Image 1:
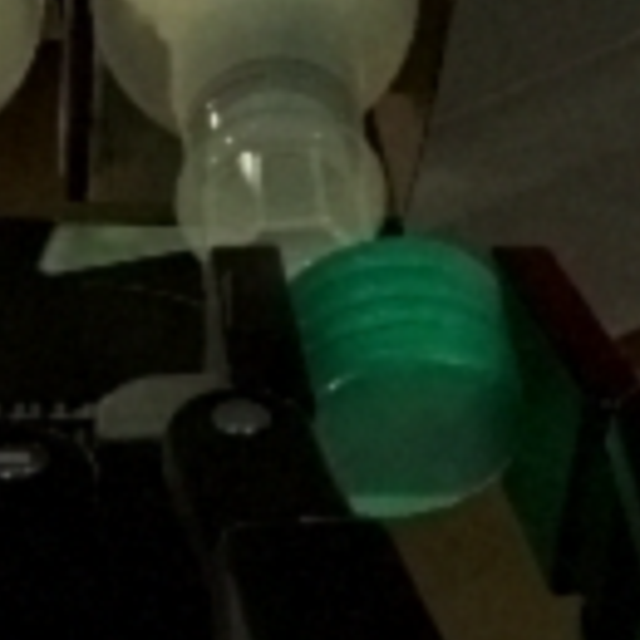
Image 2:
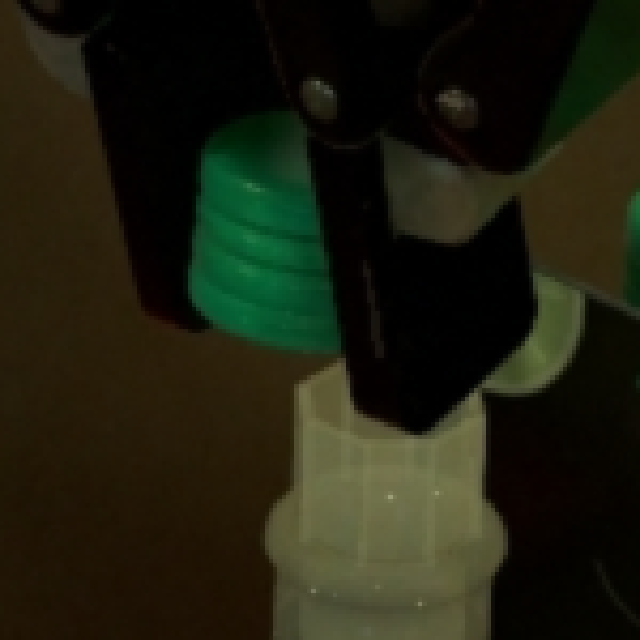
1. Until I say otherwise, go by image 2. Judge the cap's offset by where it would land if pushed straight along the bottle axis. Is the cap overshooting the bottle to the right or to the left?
left

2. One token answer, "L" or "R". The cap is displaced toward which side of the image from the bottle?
L

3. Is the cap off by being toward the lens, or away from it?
Away from the lens, 4.2 mm.

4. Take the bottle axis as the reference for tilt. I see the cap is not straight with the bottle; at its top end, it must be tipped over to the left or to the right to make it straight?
It must be tipped to the left.

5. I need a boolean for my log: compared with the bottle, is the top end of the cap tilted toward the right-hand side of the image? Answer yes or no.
yes

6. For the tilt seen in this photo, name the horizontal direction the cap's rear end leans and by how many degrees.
Right, 4°

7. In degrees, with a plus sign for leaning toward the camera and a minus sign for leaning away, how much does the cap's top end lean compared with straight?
-5°
